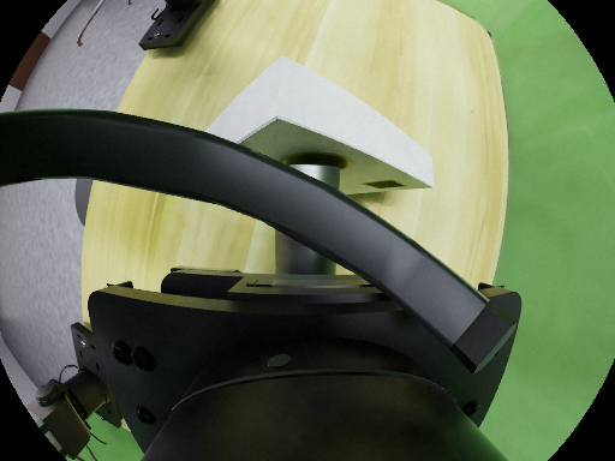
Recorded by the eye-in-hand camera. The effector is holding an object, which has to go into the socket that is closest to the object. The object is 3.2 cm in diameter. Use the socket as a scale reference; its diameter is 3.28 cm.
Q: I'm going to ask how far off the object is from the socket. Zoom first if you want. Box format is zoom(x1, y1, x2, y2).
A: zoom(190, 110, 390, 310)
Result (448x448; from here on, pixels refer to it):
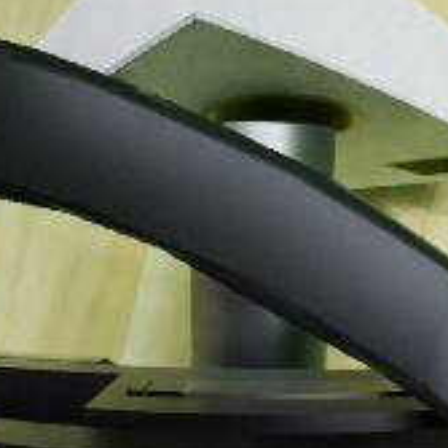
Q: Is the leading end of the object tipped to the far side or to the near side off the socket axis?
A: Near side
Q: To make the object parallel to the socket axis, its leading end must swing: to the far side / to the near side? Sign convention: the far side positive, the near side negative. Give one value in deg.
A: +8
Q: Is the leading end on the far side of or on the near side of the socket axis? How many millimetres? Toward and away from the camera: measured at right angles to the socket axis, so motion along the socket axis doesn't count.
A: Hard to tell from this view: probably between 11 mm to the near side and 1 mm to the near side. A closer look or another angle would help.
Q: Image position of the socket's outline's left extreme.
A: (211, 118)
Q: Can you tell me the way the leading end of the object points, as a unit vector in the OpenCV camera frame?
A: [0.03, -0.99, -0.15]
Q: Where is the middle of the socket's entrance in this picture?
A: (283, 119)
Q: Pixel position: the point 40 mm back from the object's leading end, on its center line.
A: (259, 307)
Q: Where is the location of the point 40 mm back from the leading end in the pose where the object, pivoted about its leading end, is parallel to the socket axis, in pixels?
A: (259, 311)
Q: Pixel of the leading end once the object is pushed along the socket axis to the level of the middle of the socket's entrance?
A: (264, 115)
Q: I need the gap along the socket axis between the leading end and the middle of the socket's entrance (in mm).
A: 3 mm
